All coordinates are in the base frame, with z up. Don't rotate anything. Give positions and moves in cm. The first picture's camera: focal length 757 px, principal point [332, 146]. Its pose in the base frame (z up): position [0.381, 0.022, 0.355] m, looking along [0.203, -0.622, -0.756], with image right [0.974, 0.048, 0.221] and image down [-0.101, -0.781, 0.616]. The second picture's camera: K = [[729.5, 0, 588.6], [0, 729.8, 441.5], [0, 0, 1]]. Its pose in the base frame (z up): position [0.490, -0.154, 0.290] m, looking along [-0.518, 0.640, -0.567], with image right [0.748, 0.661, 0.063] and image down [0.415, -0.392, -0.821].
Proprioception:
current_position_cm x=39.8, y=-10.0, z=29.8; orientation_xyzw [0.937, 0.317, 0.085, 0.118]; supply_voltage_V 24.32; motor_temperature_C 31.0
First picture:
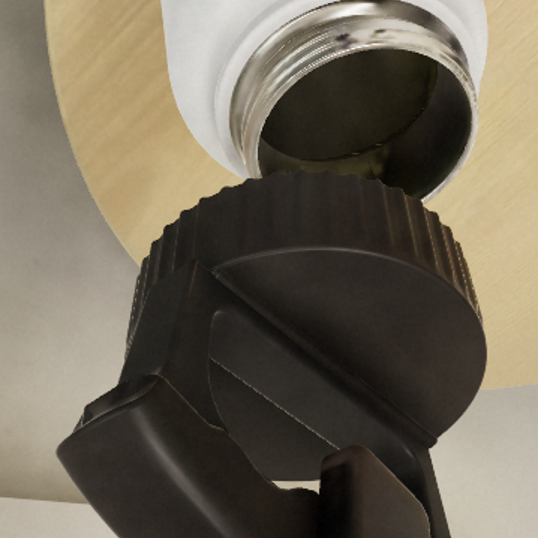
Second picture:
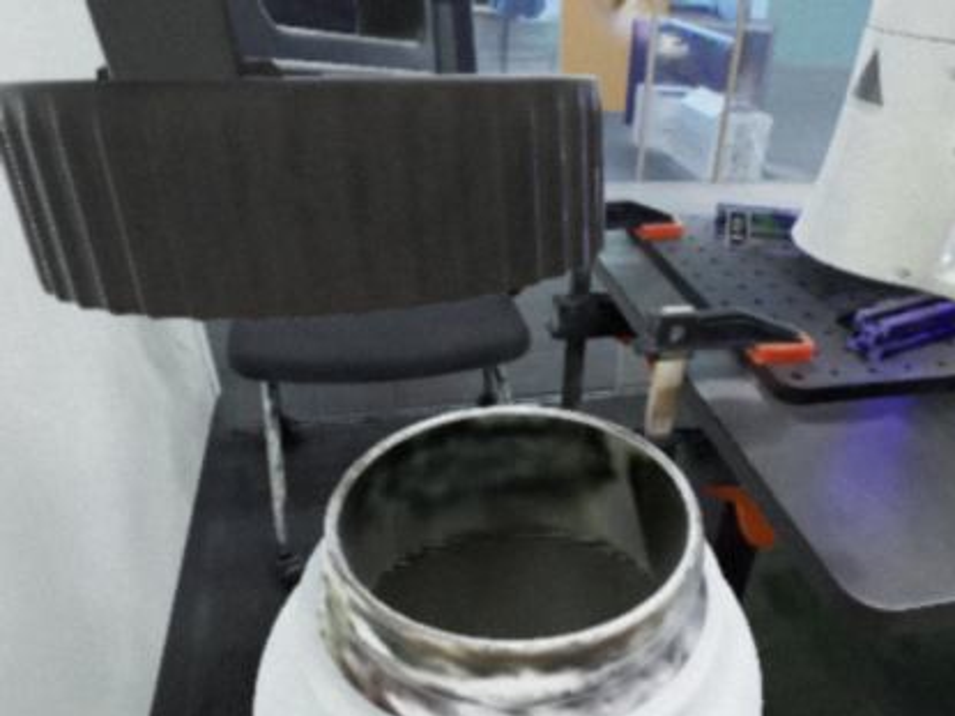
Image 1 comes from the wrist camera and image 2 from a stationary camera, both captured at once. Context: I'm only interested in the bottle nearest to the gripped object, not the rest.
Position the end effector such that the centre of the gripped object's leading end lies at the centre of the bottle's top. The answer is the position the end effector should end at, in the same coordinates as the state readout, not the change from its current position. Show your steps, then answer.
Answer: Now at x=39.8, y=-10.0, z=29.8
Move by x=2.3, y=1.0, z=-3.6
x: 39.8 + 2.3 = 42.1
y: -10.0 + 1.0 = -9.0
z: 29.8 - 3.6 = 26.2
=> x=42.1, y=-9.0, z=26.2
